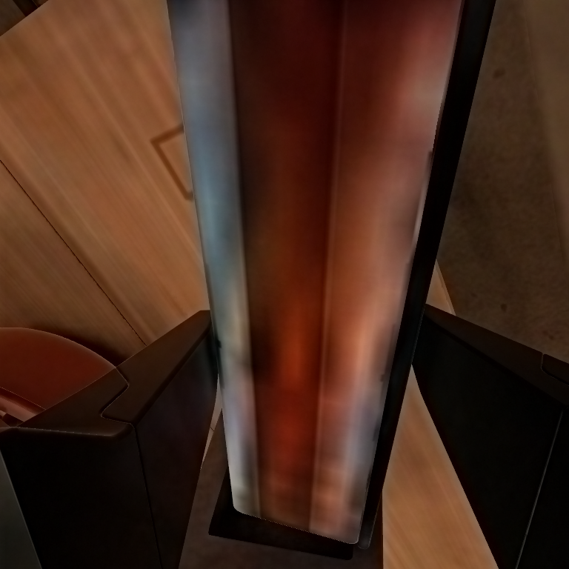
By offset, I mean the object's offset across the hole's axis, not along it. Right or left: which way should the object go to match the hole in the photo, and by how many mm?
Left, 8.5 mm

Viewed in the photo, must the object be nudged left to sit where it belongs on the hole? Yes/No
Yes

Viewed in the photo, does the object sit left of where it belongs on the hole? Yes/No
No

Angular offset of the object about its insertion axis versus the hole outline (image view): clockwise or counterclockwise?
clockwise

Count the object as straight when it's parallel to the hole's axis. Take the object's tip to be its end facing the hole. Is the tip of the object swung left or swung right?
It's swung right.
